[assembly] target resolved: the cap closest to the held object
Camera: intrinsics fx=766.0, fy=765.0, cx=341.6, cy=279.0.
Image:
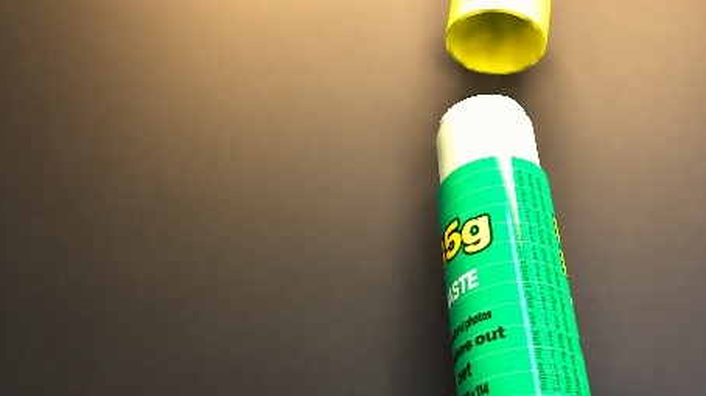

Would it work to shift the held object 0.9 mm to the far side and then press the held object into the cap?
No. Tilt the held object's rear end 12° left and 10° to the far side, pivoting on its leading end. Then make that move, and guide it straight in.
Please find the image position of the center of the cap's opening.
[494, 43]
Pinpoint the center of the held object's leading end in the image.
[482, 124]
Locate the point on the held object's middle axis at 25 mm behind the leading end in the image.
[492, 193]
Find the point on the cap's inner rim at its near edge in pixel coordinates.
[499, 12]
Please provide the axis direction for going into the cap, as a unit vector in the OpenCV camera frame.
[0.19, -0.92, 0.35]
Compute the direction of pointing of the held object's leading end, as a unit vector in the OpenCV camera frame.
[-0.01, -0.85, 0.53]
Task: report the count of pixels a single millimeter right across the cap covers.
3.4
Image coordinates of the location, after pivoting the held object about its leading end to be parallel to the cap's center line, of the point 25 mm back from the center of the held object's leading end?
[470, 201]
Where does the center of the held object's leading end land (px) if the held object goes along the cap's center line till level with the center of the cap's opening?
[494, 41]
